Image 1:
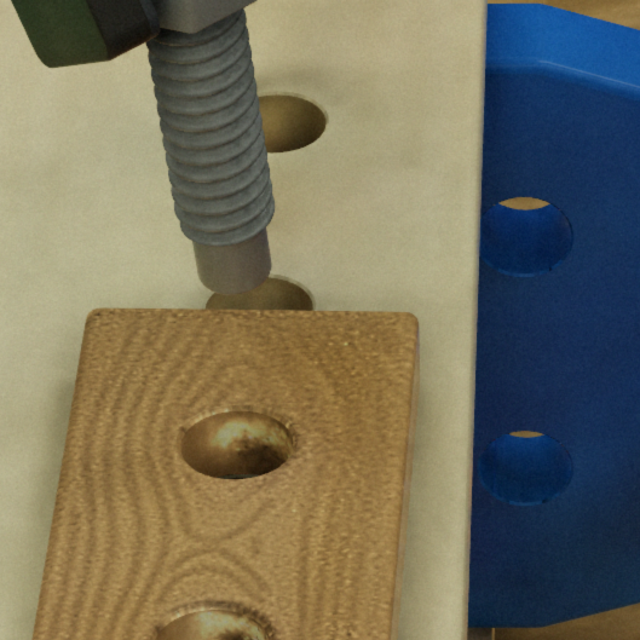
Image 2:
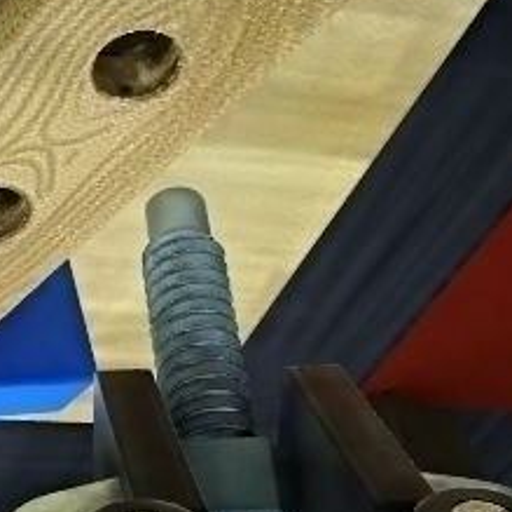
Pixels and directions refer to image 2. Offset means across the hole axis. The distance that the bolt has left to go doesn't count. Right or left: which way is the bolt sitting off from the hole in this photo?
left
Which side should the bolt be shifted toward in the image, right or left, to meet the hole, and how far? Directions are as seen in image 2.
Right, 0.9 mm
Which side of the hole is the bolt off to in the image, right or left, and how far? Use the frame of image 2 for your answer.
Left, 0.9 mm
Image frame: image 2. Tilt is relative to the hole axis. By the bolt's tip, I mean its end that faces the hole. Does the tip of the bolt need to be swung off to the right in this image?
No.
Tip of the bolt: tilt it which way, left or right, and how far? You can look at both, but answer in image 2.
6.9° to the left
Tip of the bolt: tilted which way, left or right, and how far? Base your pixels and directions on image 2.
6.9° to the right
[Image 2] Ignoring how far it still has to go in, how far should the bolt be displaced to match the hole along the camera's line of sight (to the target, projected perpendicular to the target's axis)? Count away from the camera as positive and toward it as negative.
-1.8 mm
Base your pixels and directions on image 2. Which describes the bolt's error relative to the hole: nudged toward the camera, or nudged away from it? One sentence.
It's nudged away from the camera.
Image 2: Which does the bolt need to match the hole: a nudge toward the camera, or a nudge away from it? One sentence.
It needs a nudge toward the camera.
